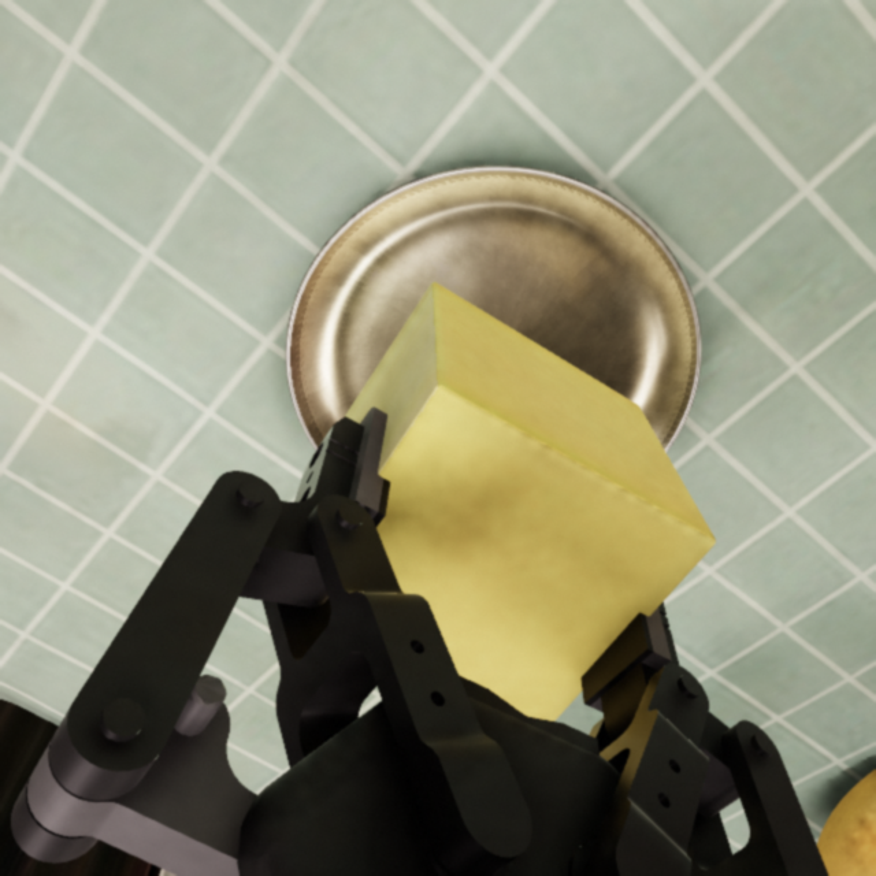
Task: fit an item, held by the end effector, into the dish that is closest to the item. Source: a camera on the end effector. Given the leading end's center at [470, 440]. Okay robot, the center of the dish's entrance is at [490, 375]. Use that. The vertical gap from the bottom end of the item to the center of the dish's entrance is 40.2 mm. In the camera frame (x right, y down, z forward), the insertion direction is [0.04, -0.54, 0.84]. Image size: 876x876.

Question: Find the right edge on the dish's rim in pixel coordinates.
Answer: [692, 371]

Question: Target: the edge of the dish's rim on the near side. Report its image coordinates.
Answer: [488, 172]

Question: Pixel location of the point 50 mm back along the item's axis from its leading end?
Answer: [482, 537]

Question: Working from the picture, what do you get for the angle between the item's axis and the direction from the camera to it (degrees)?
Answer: 28 deg

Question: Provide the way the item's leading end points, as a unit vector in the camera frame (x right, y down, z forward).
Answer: [-0.03, -0.46, 0.89]

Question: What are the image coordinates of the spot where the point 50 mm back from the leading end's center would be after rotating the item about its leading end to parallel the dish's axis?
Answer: [469, 551]

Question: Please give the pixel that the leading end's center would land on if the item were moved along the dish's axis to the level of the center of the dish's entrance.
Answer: [470, 376]

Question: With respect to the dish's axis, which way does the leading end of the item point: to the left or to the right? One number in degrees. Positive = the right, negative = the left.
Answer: -4

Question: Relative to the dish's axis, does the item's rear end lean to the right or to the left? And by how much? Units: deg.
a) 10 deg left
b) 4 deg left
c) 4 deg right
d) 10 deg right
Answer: c

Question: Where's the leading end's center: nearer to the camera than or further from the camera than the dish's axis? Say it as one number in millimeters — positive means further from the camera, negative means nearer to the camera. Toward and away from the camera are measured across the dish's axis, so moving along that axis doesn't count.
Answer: 0

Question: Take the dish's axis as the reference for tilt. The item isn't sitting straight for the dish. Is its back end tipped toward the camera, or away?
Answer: Toward

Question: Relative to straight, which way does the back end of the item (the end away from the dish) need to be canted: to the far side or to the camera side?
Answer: Far side

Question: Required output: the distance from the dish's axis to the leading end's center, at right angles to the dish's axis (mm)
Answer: 7 mm
